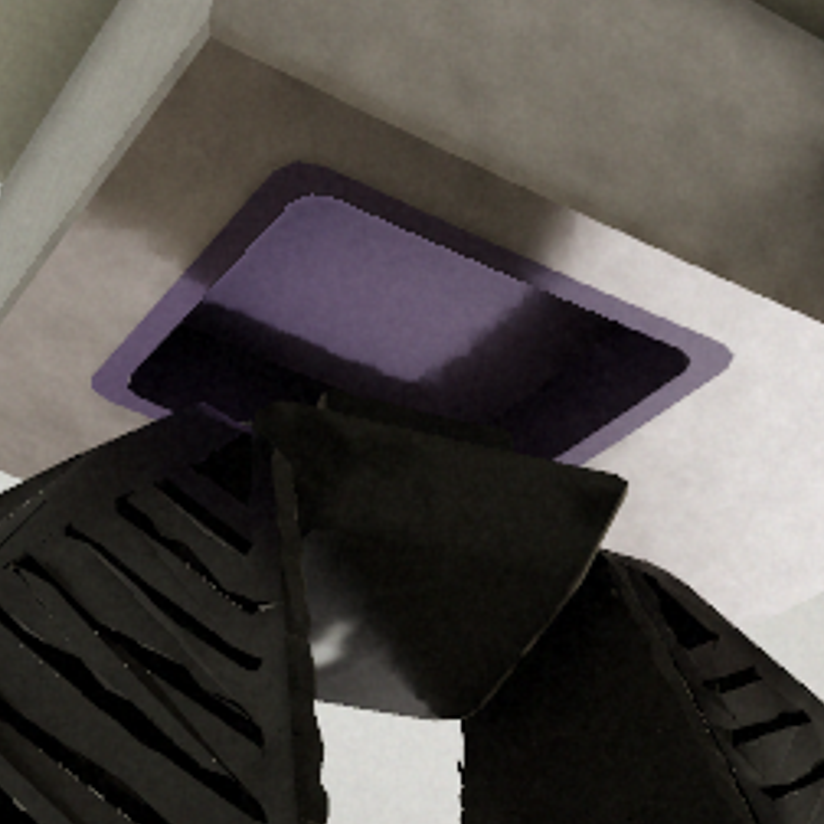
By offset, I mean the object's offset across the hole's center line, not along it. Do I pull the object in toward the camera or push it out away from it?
Push it out away from the camera, 1.7 mm.
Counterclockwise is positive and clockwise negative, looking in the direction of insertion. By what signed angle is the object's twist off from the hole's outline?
+11°
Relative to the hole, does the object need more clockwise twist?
Yes.
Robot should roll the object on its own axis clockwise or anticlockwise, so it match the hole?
clockwise
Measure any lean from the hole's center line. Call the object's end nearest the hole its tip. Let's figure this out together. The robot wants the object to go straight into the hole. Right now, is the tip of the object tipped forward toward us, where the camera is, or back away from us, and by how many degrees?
Back away from us, 12 degrees.
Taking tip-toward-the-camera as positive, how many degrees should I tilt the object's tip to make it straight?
12 degrees
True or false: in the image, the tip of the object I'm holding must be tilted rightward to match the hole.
True
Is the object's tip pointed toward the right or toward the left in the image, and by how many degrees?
Toward the left, 6°
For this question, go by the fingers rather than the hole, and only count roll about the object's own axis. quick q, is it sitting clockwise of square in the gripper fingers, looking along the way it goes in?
no
